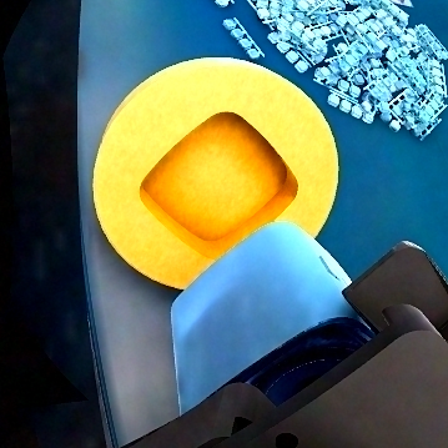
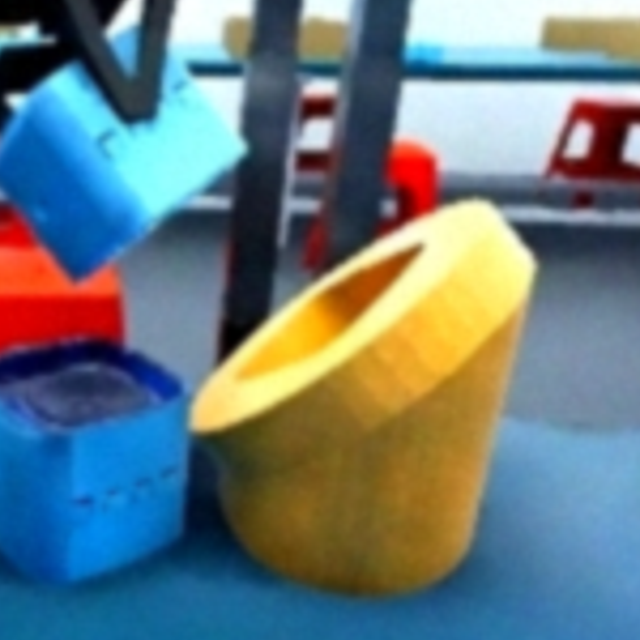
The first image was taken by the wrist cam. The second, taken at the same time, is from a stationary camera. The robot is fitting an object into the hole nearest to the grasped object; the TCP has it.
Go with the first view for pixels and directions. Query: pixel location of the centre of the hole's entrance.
[221, 191]
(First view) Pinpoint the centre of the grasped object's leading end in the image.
[268, 306]
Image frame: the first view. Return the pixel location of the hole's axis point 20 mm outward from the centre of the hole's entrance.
[227, 206]
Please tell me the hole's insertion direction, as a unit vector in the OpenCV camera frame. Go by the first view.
[-0.20, -0.42, 0.89]
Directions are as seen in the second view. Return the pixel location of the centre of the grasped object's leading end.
[159, 222]
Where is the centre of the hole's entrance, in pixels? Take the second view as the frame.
[323, 315]
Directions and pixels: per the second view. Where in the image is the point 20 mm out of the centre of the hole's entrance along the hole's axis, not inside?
[292, 278]
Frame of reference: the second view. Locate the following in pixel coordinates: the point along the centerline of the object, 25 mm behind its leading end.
[121, 173]
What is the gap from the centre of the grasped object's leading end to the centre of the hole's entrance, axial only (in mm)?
72.7
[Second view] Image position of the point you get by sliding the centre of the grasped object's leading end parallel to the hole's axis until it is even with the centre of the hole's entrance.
[272, 358]
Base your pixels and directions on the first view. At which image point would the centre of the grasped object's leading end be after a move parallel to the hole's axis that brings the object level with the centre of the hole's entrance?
[236, 229]
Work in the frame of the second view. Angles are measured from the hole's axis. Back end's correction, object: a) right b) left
b
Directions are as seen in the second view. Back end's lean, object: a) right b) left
a
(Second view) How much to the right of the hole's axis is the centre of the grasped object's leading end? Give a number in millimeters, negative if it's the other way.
-26.7
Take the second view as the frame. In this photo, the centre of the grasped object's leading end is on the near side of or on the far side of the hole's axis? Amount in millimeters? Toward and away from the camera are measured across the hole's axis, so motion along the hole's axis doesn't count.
6.7 mm to the near side
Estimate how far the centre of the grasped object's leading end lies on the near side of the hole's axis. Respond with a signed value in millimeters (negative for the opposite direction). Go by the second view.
6.7
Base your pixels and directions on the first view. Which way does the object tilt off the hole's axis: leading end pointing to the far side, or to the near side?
far side
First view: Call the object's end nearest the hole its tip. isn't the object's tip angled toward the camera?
no
